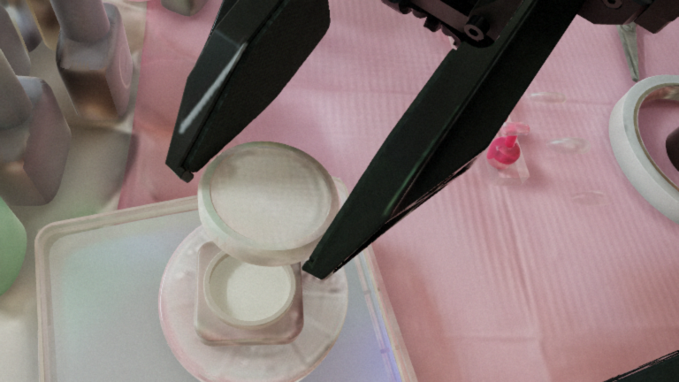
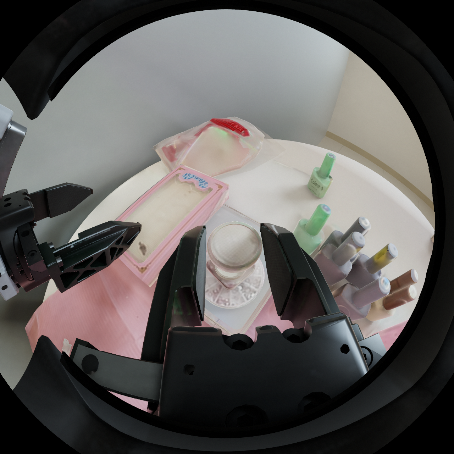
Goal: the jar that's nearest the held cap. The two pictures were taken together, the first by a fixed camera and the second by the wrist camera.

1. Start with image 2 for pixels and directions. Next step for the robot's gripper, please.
Tilt the held cap's rear end 5° further from the camera, pivoting on its leading end. Move the held cap 1.5 mm to the left and 5.9 mm further from the camera. Then push it straight on.
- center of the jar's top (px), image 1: (250, 282)
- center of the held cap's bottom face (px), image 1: (268, 207)
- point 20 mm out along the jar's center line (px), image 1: (251, 255)
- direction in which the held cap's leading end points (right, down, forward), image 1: [-0.22, 0.55, 0.80]
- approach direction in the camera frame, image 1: [-0.17, 0.49, 0.85]
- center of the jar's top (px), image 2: (231, 262)
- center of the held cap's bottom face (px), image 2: (234, 248)
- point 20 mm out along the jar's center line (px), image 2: (231, 251)
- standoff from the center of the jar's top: 36.2 mm
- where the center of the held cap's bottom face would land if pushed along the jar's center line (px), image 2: (232, 270)
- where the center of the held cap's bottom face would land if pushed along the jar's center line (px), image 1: (261, 265)

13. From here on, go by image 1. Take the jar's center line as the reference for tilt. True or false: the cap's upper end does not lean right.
false

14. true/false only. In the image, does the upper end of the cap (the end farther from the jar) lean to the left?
false
